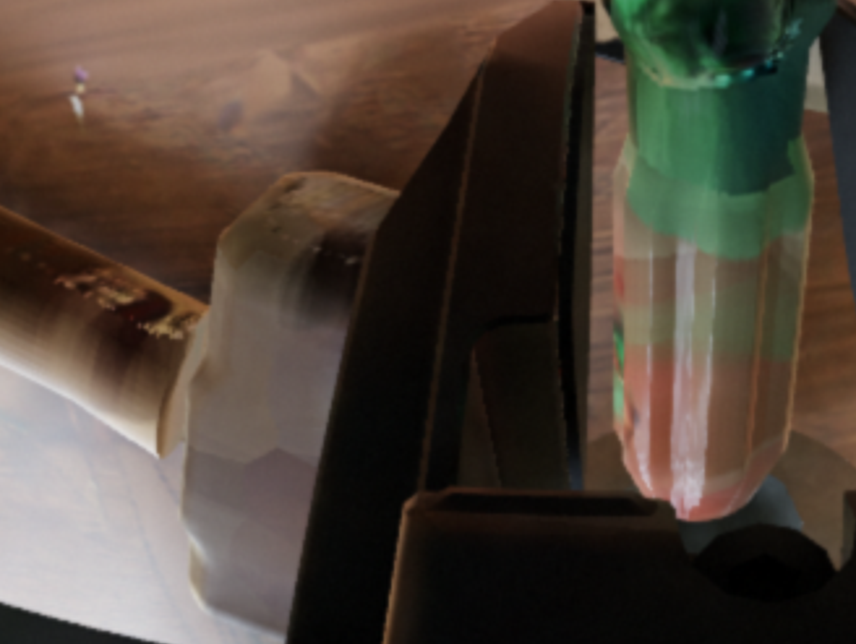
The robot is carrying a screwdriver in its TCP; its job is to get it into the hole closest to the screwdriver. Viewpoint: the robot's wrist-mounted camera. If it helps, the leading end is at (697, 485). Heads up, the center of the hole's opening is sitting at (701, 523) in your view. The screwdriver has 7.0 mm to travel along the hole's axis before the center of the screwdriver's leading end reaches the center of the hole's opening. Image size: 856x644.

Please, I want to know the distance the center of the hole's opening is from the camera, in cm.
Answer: 14.3 cm

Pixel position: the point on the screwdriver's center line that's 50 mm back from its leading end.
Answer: (717, 153)

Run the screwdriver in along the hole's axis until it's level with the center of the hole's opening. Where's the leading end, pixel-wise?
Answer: (698, 521)

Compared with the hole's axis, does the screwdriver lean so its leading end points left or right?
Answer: Left

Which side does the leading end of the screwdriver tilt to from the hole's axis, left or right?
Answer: Left

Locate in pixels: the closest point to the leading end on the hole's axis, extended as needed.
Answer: (701, 488)

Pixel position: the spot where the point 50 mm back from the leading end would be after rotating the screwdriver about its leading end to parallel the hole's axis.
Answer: (693, 152)

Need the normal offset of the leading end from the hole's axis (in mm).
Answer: 0.8 mm

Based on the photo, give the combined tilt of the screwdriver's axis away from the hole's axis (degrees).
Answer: 3.1°
